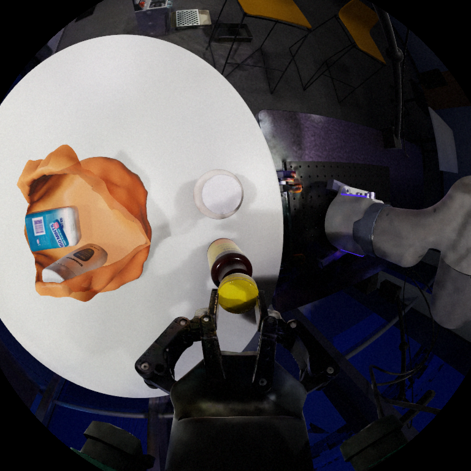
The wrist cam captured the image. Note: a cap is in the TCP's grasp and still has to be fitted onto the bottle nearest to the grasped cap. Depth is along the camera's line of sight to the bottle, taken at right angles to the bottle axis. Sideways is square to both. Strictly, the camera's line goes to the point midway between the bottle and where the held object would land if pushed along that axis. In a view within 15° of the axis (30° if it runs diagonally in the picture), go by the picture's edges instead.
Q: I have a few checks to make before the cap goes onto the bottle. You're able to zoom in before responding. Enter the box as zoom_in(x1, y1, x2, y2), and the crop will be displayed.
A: zoom_in(190, 250, 290, 350)
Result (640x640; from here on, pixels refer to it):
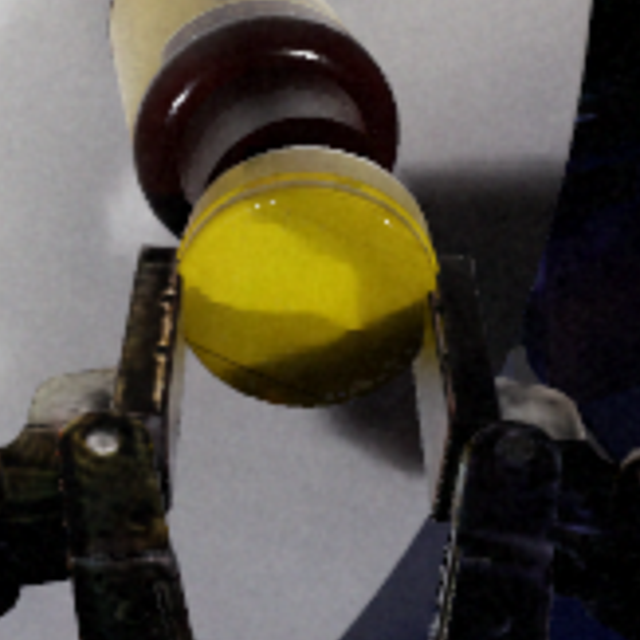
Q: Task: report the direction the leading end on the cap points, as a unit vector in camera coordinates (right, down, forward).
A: [0.03, -0.23, 0.97]
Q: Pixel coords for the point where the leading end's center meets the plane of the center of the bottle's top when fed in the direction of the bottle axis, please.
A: (297, 236)
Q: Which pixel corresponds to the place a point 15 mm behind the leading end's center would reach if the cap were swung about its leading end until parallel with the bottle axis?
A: (329, 306)
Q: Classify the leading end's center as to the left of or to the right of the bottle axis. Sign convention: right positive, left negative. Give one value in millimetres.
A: -2
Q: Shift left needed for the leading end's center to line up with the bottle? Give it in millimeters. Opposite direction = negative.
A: -2
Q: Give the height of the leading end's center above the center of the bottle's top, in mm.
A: 7 mm
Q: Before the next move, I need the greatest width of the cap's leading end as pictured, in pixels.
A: 248 px
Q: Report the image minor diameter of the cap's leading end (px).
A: 211 px
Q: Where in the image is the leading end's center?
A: (307, 258)
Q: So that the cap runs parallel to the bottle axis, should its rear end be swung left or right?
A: right
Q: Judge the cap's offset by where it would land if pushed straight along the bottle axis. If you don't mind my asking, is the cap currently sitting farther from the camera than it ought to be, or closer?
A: farther
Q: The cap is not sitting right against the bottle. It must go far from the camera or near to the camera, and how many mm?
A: Near to the camera, by 5 mm.
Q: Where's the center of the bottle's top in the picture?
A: (298, 207)
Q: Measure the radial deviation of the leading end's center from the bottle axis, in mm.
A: 5 mm
